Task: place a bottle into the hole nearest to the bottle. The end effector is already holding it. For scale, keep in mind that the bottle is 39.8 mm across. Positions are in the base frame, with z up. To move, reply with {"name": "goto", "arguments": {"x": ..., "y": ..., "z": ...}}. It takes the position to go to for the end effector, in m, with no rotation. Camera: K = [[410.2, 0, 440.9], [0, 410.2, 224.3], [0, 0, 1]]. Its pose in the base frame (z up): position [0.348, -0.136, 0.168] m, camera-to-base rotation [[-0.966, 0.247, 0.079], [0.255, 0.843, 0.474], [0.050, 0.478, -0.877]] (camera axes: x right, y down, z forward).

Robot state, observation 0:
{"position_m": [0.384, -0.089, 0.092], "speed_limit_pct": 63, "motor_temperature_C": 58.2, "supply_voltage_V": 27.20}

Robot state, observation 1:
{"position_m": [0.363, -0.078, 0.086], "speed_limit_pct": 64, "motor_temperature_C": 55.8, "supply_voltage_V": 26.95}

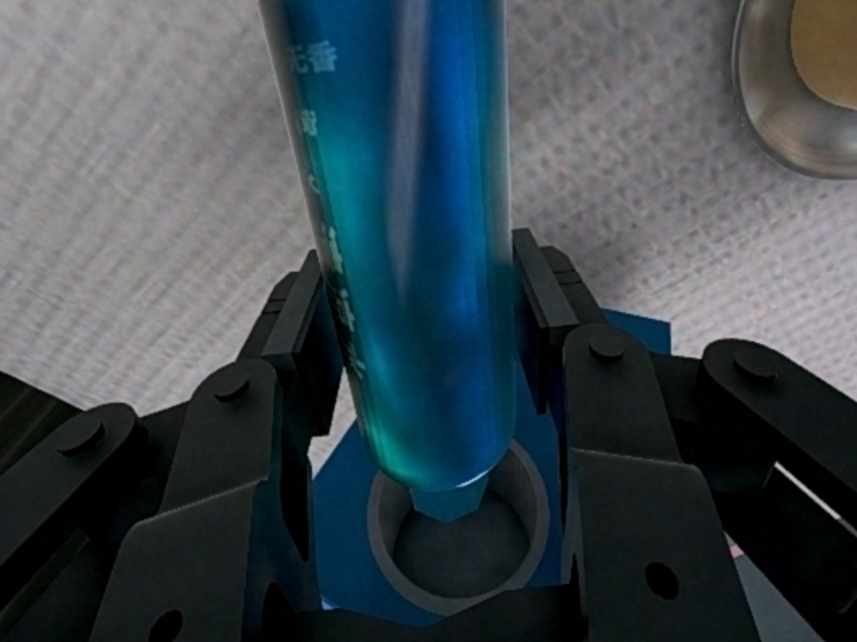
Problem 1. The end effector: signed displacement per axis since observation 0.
[-0.021, 0.011, -0.006]
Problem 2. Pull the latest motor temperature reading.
55.8 C
